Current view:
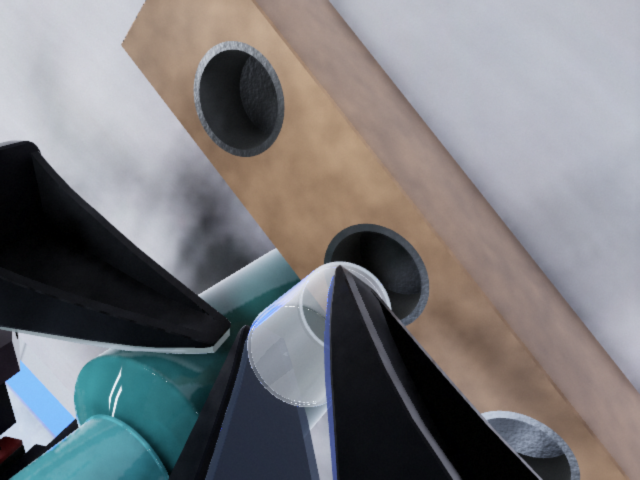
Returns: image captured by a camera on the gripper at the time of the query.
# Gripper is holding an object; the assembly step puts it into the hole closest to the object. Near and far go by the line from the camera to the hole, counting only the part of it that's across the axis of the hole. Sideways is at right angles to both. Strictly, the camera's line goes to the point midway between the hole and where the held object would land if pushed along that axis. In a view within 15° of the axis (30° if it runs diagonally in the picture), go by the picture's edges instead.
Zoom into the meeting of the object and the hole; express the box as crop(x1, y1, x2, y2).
crop(240, 160, 480, 400)
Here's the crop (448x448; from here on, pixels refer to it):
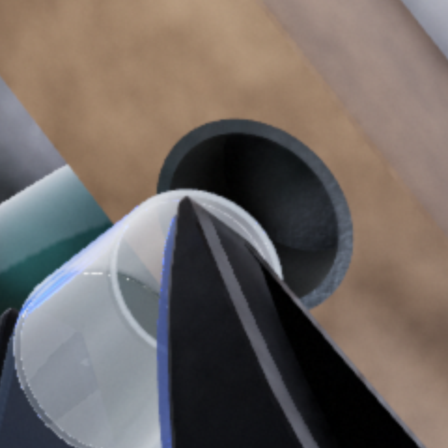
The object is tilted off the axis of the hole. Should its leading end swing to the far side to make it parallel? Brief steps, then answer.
Leading end at (194, 277)
20 mm back along its center line: (125, 345)
If it were straight, that would be at (100, 367)
The difference has a component of 29.8 px to the near side
At about 7.3 px/mm, that's 29.8 / 7.3 = 4.1 mm
Its tail end leans asin(4.1 / 20) = 12° that way, so its leading end points to the far side
Final answer: no
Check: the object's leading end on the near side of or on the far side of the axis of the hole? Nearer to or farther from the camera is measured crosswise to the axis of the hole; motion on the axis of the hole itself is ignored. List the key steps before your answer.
Leading end at (194, 277), hole at (250, 220)
Gap along the axis ≈ 8.3 mm
Pushed straight in, it lands at (226, 246)
Its miss has a component of 35.1 px to the far side
Scale that way ≈ 6.82 px/mm
Offset = 35.1 / 6.82 = 5.1 mm
Final answer: far side
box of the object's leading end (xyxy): [111, 189, 283, 361]
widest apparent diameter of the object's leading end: 183 px
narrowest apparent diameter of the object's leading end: 160 px
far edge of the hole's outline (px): (197, 270)
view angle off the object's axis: 28°
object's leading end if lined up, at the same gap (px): (218, 250)
